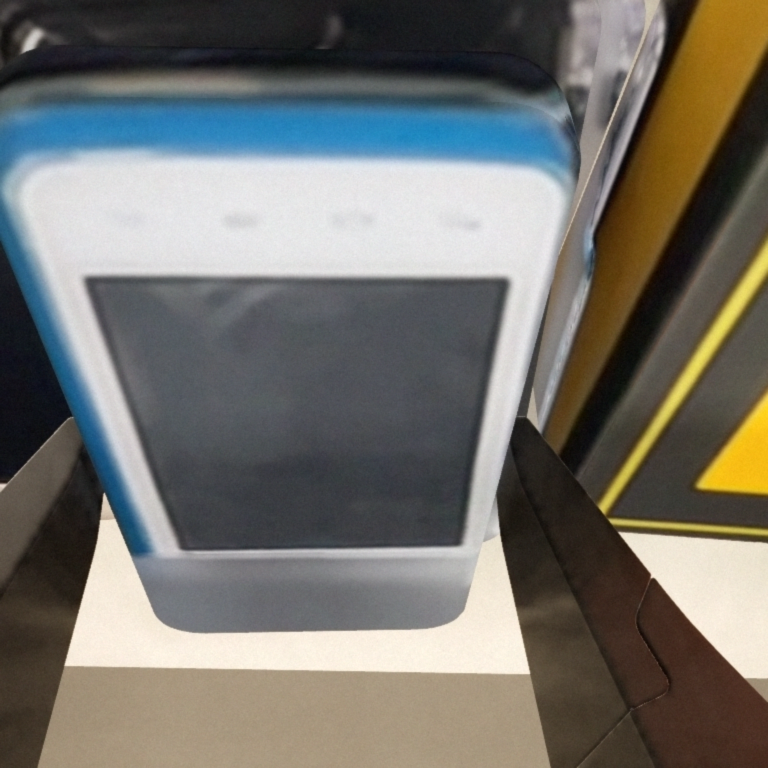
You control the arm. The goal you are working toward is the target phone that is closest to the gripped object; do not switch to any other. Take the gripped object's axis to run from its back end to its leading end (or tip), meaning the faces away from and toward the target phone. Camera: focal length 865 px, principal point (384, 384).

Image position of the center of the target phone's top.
(326, 362)
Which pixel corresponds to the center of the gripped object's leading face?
(302, 411)
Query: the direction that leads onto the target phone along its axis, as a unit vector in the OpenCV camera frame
[0.00, -0.78, 0.62]
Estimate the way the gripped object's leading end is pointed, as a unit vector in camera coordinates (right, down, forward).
[-0.03, -0.78, 0.62]
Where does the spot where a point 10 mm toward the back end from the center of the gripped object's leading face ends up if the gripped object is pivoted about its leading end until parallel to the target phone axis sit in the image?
(298, 465)
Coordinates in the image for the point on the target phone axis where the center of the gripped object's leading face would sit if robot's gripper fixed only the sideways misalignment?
(321, 445)
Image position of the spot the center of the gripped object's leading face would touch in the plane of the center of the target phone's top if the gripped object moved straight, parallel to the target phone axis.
(309, 327)
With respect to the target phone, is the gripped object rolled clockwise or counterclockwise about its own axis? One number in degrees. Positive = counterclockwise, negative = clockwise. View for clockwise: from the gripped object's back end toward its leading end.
-3.1
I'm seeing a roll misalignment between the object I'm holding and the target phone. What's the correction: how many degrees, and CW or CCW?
3.1° CCW
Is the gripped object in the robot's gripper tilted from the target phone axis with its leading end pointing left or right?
left
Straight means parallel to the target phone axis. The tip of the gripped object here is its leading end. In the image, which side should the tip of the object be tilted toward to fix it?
Right
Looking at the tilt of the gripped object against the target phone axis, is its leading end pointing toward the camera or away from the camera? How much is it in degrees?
away, 0.2°
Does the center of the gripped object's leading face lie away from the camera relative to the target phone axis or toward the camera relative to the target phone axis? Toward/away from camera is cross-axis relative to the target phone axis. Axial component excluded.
toward
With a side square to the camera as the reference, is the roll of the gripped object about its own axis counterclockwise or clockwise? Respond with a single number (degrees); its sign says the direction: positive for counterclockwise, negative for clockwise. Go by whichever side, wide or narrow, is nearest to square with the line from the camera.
3.1
